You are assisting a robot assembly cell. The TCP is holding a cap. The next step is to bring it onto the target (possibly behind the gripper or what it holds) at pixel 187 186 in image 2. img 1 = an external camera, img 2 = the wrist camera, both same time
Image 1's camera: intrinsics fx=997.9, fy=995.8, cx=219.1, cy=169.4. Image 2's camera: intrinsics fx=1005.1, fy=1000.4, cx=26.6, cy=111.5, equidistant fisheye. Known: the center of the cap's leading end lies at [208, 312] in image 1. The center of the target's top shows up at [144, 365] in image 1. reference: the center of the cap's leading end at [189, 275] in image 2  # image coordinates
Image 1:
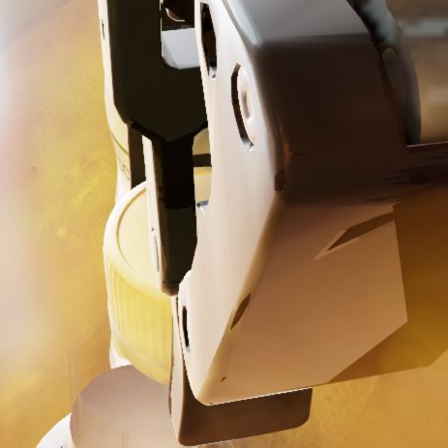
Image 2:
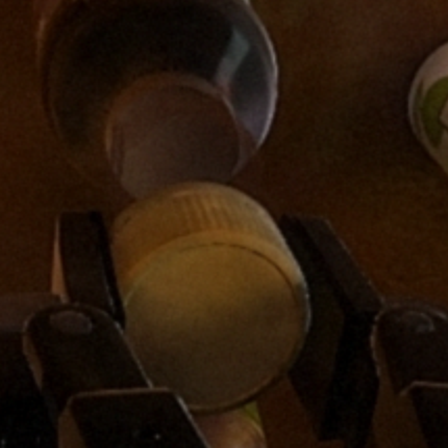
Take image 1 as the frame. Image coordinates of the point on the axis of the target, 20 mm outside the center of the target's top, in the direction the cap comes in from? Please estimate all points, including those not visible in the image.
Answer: [146, 293]

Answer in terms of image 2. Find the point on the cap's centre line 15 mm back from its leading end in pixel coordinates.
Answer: [204, 316]

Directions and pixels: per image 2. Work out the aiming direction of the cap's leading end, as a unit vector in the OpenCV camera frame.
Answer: [0.00, -0.27, 0.96]

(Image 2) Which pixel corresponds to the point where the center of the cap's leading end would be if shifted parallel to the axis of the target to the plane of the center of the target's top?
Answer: [182, 243]

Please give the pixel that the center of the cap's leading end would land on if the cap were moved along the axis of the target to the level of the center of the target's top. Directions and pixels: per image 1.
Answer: [205, 355]

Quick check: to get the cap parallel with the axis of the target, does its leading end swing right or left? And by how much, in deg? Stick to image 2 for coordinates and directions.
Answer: 3 degrees right

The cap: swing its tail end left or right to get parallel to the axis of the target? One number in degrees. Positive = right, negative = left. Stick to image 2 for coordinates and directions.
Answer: -3

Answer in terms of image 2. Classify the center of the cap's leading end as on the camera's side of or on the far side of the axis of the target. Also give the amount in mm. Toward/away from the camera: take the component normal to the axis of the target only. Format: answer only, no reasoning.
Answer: 11 mm to the far side

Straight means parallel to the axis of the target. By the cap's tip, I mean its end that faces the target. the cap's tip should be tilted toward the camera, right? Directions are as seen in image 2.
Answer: yes

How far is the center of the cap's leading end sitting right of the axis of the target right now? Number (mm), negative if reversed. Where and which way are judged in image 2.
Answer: -3

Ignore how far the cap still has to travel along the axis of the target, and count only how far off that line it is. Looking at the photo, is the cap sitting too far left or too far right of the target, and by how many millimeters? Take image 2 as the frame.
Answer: Too far left, 3 mm

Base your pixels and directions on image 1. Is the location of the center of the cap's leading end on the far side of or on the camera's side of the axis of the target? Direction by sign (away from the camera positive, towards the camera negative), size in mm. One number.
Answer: +3

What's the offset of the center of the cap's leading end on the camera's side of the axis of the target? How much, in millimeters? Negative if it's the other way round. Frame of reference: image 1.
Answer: -3

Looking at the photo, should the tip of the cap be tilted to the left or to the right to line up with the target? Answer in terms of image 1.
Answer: To the left.
